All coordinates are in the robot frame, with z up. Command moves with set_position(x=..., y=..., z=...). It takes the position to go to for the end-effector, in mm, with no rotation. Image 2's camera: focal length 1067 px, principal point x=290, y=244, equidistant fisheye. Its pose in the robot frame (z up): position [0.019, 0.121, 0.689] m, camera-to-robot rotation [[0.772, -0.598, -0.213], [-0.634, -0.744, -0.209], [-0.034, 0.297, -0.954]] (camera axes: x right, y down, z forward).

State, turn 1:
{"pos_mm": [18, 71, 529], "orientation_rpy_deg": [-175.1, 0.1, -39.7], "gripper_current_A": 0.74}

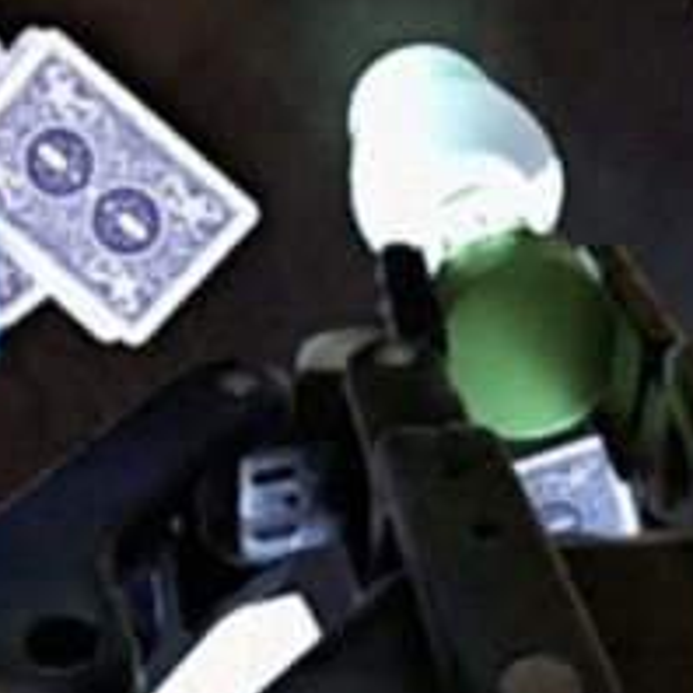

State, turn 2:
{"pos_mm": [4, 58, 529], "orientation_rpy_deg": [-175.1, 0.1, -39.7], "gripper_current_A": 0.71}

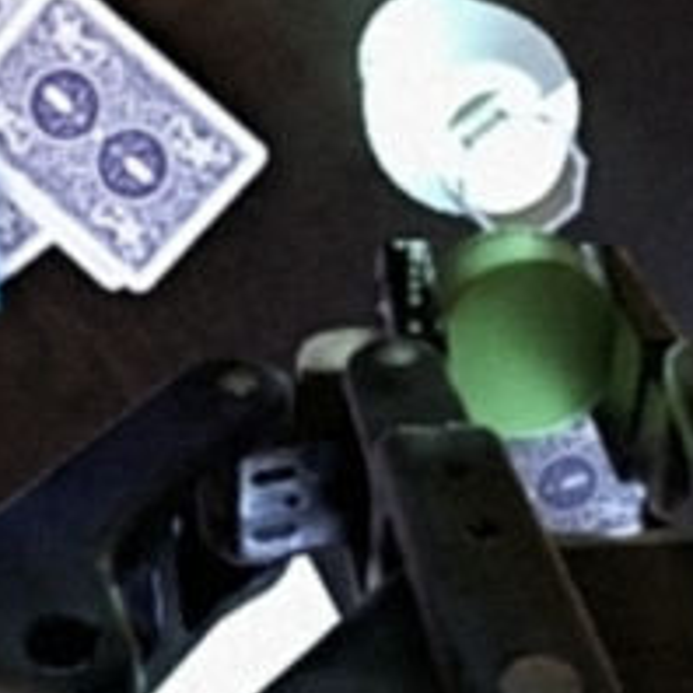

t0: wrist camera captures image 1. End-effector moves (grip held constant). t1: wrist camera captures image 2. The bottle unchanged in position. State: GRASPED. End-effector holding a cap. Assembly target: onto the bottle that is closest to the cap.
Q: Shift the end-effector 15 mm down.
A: set_position(x=4, y=58, z=514)
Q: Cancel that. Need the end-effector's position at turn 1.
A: [18, 71, 529]
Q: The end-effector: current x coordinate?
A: 4 mm
